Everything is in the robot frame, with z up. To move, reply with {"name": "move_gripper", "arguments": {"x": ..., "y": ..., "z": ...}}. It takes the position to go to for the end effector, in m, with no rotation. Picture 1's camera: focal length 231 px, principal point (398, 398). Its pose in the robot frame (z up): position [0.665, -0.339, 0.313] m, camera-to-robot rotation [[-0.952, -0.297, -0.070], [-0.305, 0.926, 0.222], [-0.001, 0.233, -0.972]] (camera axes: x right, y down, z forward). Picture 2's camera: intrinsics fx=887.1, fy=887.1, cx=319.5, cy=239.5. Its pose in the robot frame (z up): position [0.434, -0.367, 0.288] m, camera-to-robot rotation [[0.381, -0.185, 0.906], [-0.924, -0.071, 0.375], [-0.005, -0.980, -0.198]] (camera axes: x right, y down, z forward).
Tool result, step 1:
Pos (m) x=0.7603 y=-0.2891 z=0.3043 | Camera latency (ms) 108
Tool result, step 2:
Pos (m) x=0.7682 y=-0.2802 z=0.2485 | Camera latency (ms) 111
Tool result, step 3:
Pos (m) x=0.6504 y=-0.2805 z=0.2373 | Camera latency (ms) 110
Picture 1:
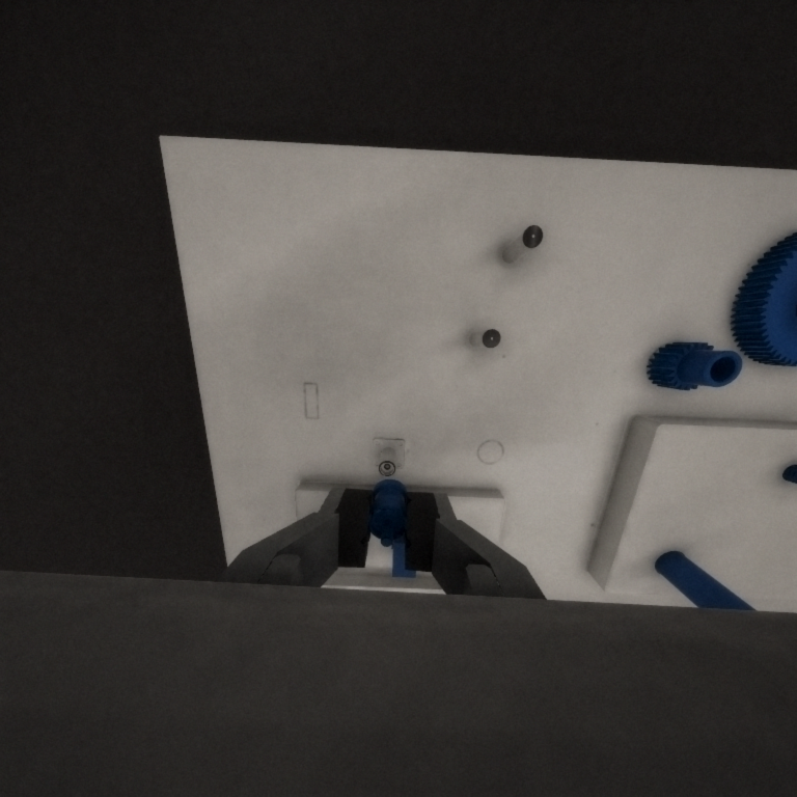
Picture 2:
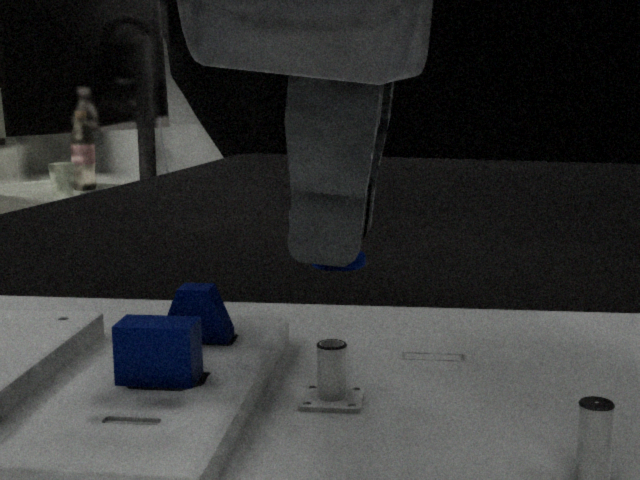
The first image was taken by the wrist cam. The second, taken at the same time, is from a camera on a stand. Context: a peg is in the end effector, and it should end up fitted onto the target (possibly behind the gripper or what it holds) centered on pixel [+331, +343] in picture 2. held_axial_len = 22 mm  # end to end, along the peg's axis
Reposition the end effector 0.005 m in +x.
{"name": "move_gripper", "arguments": {"x": 0.6554, "y": -0.2805, "z": 0.2373}}
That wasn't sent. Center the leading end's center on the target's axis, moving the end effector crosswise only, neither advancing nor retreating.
{"name": "move_gripper", "arguments": {"x": 0.6520, "y": -0.2779, "z": 0.2373}}
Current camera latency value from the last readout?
110 ms
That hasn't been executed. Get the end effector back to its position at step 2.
{"name": "move_gripper", "arguments": {"x": 0.7682, "y": -0.2802, "z": 0.2485}}
